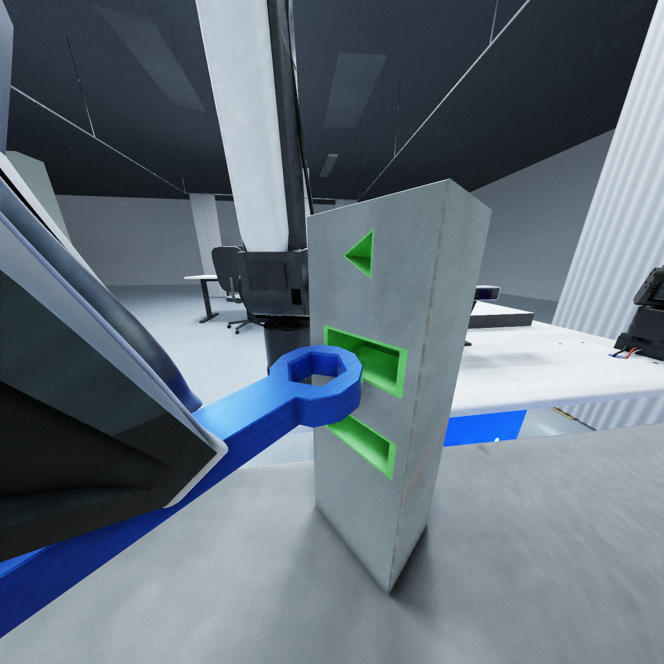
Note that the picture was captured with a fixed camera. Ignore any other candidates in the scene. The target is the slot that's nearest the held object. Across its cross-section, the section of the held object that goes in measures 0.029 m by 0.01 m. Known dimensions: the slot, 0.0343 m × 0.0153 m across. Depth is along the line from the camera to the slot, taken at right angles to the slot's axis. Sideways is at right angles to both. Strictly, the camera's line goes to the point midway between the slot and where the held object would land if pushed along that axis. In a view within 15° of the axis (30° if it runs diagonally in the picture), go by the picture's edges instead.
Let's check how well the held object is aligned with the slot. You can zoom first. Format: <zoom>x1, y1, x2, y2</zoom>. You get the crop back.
<zoom>220, 280, 460, 520</zoom>
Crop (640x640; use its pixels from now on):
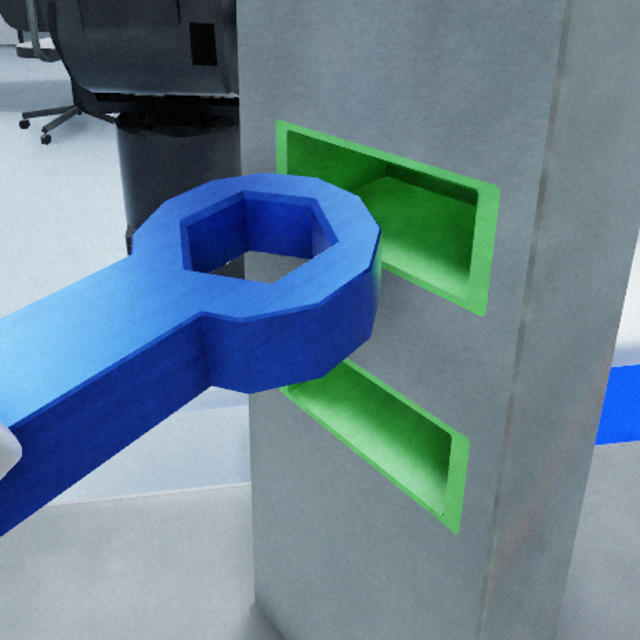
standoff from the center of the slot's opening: 6 mm
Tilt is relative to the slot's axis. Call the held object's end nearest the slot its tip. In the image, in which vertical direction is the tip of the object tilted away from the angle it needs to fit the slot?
Up
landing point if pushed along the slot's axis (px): (365, 205)
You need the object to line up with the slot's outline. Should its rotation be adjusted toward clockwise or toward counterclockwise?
It should be adjusted toward counterclockwise.
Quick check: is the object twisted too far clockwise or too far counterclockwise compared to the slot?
clockwise
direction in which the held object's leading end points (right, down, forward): [0.72, -0.31, 0.61]
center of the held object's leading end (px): (339, 217)
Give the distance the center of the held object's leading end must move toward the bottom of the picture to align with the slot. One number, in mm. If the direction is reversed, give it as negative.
0
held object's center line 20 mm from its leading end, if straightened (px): (220, 269)
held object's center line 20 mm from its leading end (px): (222, 286)
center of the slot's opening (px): (366, 204)
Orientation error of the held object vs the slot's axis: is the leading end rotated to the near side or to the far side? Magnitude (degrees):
4 degrees to the near side
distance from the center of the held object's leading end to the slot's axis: 0 mm
